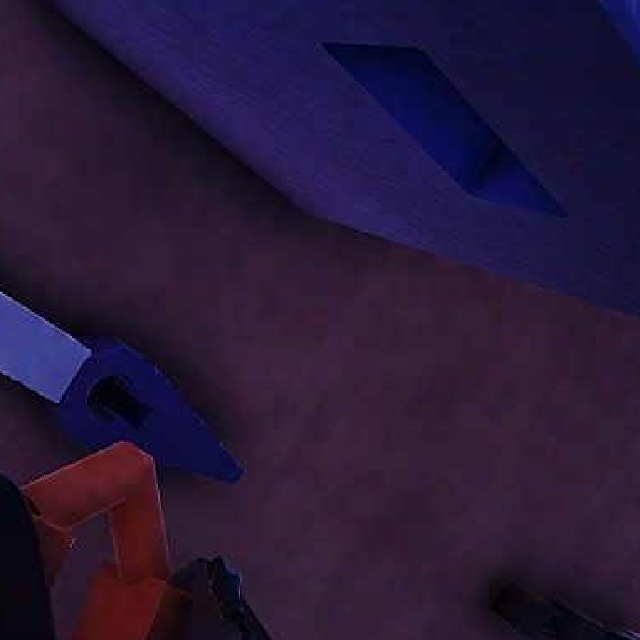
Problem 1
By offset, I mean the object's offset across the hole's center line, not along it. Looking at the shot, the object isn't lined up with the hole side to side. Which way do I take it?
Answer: Right

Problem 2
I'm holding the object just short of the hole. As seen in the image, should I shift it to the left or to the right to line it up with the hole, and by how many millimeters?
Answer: To the right, 8.1 mm

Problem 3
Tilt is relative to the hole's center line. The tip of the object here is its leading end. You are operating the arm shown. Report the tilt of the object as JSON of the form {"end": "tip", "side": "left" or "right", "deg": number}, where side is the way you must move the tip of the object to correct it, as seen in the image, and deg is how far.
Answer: {"end": "tip", "side": "right", "deg": 8}

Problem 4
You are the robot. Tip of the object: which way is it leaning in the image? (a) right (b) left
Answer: b

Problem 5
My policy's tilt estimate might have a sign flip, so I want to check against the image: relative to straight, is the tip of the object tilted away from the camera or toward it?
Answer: The tip is tilted away from the camera.
